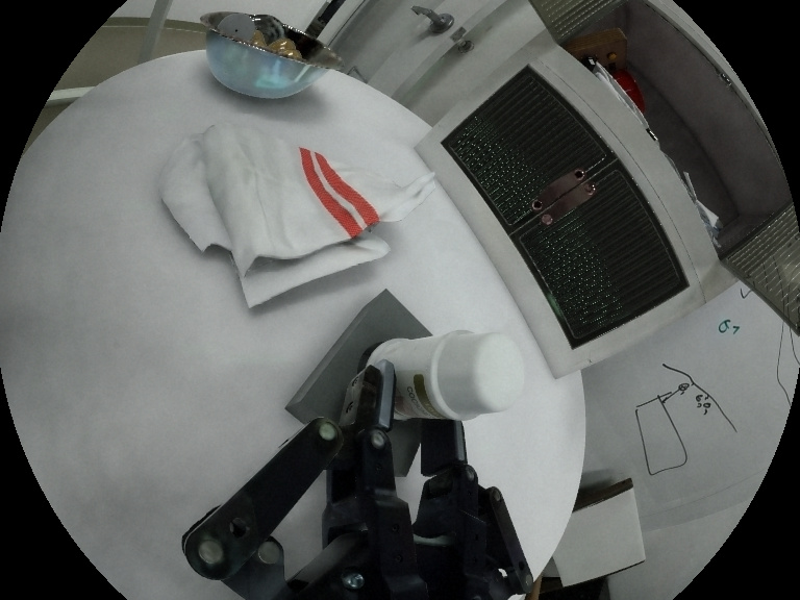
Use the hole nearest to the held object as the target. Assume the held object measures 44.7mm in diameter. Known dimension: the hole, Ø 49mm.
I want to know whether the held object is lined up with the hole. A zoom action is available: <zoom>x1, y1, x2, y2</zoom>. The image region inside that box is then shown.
<zoom>320, 200, 610, 490</zoom>
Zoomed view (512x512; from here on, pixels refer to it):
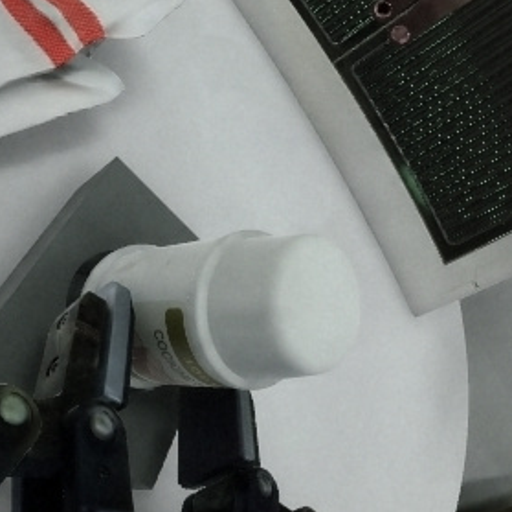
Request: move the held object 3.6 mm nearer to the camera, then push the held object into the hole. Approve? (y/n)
No. That move goes the wrong way. Swing the held object's rear end 9.9 deg toward the top of the picture and 11.1 deg further from the camera, pivoting on its leading end. Shift the held object 3.6 mm further from the camera. Then push it straight in.
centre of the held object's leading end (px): x=142, y=316
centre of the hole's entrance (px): x=130, y=319
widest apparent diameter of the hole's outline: 146 px
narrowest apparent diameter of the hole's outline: 113 px
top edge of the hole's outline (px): x=103, y=251
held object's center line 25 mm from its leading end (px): x=191, y=313
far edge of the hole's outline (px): x=178, y=299
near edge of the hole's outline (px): x=72, y=341
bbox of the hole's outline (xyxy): [65, 250, 185, 392]
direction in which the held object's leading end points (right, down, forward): [-0.53, 0.27, 0.81]
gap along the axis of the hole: 9.9 mm
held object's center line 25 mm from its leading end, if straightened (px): x=198, y=293
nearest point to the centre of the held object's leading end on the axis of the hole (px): x=149, y=311
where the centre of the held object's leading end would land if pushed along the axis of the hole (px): x=123, y=324
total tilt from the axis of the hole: 14.9 deg
